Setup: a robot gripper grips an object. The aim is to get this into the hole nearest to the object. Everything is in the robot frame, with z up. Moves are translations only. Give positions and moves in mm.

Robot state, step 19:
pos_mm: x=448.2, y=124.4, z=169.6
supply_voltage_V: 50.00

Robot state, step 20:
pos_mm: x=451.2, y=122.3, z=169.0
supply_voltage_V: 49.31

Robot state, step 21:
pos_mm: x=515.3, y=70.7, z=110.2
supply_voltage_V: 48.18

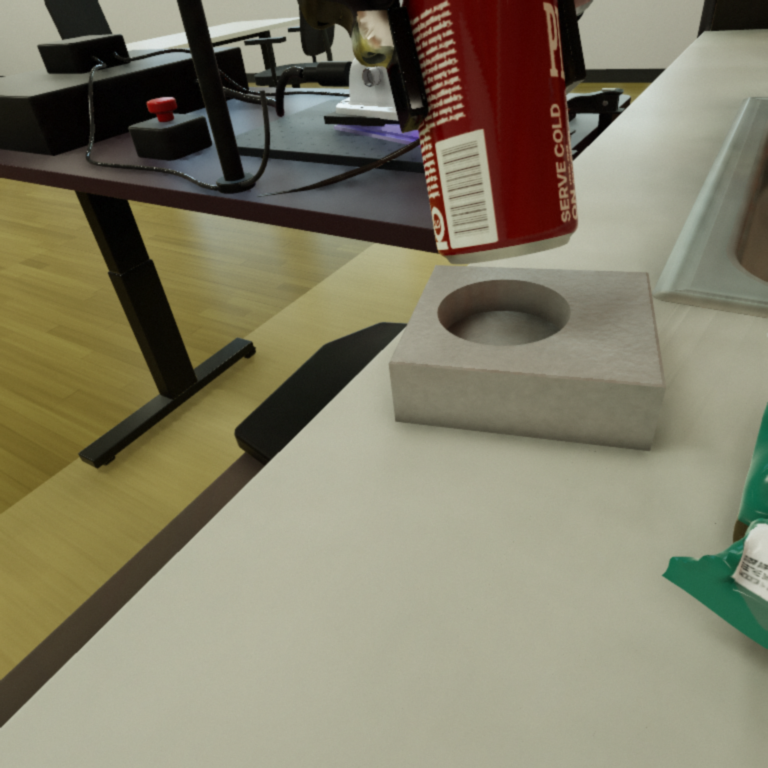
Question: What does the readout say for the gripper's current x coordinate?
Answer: 515.3 mm
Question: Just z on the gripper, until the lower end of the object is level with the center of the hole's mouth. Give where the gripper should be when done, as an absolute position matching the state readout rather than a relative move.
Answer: x=515.3, y=70.7, z=81.2
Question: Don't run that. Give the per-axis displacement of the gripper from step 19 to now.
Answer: x=67.1, y=-53.7, z=-59.4
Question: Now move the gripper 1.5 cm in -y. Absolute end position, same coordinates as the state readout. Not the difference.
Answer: x=515.3, y=55.7, z=110.2
